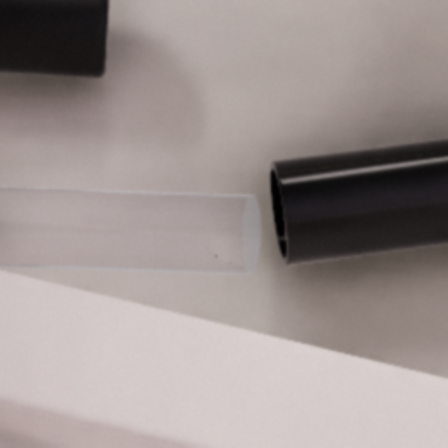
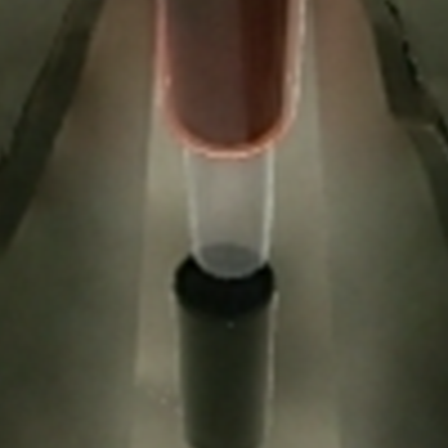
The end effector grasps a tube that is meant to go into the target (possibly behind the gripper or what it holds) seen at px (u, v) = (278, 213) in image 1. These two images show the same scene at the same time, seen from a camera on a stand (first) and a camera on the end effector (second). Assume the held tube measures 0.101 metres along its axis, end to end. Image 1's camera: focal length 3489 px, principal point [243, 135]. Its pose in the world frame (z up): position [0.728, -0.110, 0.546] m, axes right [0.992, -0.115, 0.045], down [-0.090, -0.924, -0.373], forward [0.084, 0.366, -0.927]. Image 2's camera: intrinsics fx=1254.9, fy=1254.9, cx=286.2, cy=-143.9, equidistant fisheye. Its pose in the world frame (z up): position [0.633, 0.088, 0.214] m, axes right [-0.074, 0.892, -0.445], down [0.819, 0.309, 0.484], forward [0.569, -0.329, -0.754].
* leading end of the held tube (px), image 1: [251, 234]
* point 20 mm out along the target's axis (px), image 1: [125, 234]
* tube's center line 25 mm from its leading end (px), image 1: [62, 228]
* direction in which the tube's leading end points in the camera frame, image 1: [0.97, 0.04, 0.25]
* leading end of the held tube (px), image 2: [230, 243]
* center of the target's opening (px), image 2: [224, 281]
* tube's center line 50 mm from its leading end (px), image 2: [227, 25]
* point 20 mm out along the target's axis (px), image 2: [224, 183]
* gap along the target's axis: 3.6 mm
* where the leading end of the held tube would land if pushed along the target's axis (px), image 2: [230, 259]
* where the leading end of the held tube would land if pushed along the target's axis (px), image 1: [278, 231]
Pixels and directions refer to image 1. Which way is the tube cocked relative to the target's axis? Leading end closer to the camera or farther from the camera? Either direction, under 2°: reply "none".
farther
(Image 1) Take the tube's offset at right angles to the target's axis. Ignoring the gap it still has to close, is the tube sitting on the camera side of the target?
No
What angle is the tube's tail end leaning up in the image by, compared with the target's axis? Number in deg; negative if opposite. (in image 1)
+9
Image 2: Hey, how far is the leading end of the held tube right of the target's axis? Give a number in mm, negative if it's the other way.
+0.8
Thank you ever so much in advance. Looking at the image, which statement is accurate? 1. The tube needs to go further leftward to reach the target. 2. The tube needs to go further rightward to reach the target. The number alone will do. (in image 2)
1
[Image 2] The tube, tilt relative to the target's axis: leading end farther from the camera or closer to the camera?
farther
